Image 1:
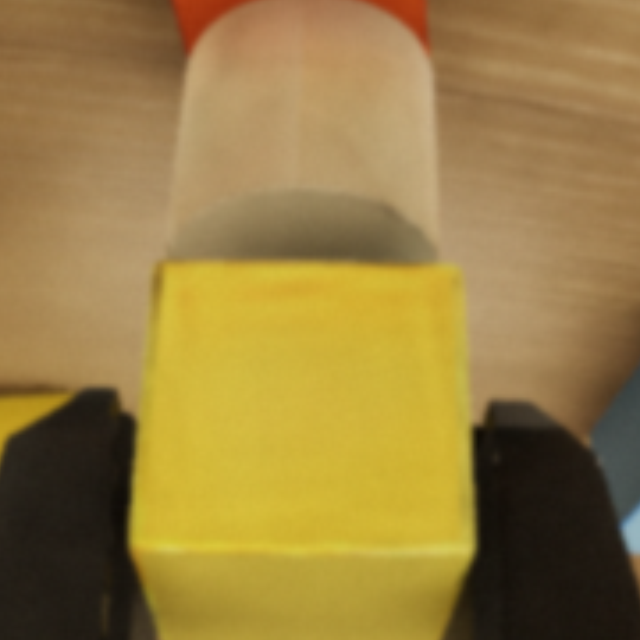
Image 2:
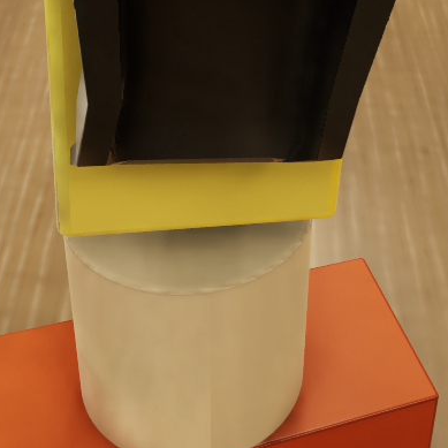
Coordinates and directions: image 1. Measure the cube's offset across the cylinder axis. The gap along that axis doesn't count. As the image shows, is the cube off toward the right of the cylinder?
Yes

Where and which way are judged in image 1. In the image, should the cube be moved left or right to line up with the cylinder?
Left

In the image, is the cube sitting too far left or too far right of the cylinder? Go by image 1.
Right

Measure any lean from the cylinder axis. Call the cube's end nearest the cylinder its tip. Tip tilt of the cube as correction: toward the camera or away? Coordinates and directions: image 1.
As correction, the tip should be tilted 2.3° away from the camera.

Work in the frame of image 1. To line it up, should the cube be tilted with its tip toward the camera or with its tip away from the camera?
Tilt it 2.3° with its tip away from the camera.
